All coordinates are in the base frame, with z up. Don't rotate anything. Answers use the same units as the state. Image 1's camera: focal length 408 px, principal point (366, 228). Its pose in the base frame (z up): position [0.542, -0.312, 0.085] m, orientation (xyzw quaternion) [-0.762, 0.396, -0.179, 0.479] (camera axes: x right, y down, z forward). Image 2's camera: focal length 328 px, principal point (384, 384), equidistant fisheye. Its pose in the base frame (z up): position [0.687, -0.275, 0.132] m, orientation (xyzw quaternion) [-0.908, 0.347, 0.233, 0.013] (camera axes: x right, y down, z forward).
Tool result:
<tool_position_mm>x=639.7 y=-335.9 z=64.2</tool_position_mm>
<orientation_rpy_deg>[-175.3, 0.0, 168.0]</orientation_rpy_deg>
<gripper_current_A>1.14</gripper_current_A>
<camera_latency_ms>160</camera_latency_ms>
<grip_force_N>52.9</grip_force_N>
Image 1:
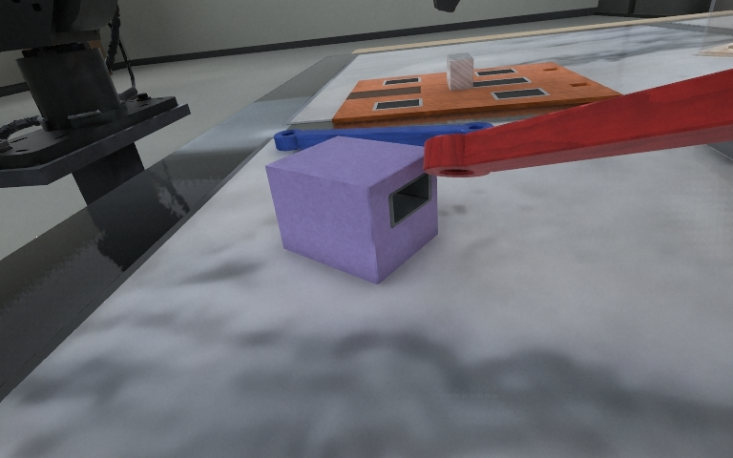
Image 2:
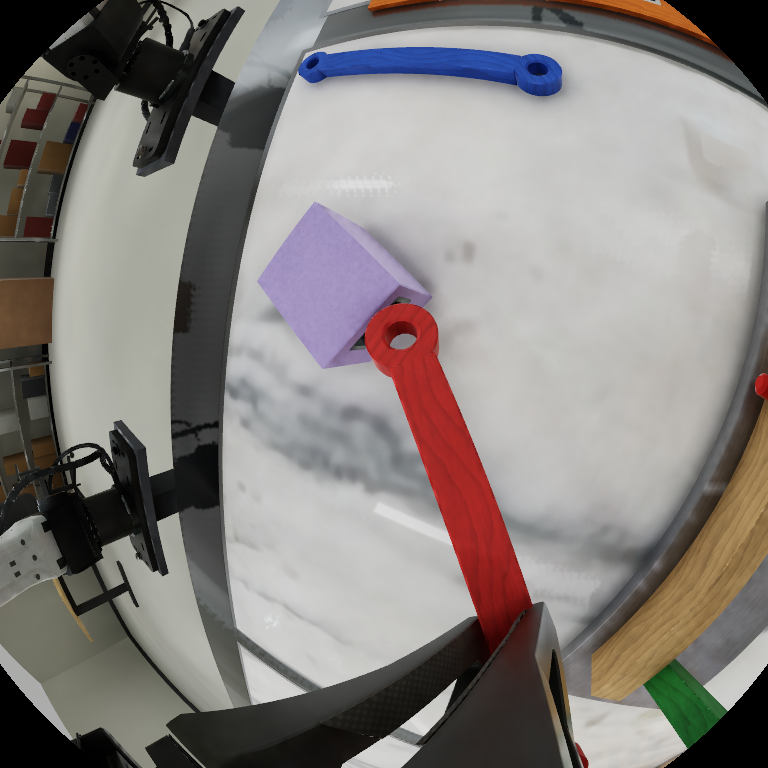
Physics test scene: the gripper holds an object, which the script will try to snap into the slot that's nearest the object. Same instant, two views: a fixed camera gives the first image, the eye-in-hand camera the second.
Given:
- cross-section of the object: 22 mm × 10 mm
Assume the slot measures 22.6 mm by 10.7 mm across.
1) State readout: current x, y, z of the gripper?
x=639.7 y=-335.9 z=64.2
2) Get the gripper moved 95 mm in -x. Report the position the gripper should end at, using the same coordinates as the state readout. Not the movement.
x=544.7 y=-335.9 z=64.2
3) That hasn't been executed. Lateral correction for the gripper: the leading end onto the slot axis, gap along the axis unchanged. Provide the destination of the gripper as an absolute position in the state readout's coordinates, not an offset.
x=630.7 y=-335.9 z=53.3
